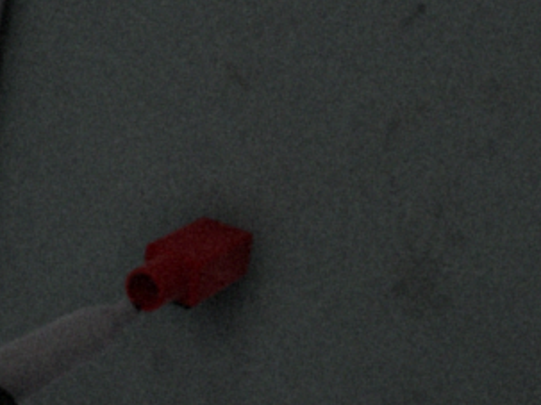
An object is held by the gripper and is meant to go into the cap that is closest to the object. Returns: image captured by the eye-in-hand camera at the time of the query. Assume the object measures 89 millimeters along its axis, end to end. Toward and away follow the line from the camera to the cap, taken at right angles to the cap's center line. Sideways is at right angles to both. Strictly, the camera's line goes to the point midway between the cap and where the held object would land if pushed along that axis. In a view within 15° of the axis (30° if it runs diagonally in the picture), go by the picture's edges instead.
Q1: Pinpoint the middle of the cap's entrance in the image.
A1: [143, 290]
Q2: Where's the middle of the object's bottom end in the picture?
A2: [138, 306]
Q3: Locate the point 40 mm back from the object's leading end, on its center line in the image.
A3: [22, 368]
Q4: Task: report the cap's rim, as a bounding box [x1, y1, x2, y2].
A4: [128, 272, 158, 307]
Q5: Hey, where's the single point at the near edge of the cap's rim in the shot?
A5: [155, 283]
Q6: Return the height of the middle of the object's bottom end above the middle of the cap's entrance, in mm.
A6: 3.1 mm
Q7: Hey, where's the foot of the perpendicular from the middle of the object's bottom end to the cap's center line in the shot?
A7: [134, 295]
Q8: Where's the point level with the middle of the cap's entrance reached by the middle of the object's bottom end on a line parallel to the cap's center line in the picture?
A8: [147, 301]
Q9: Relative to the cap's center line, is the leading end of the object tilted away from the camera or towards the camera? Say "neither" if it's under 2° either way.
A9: away
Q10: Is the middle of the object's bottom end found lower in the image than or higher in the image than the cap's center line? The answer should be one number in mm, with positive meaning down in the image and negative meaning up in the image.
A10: 2.2
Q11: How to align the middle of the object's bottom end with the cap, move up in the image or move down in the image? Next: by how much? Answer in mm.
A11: up, 2.2 mm
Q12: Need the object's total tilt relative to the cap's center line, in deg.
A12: 9°
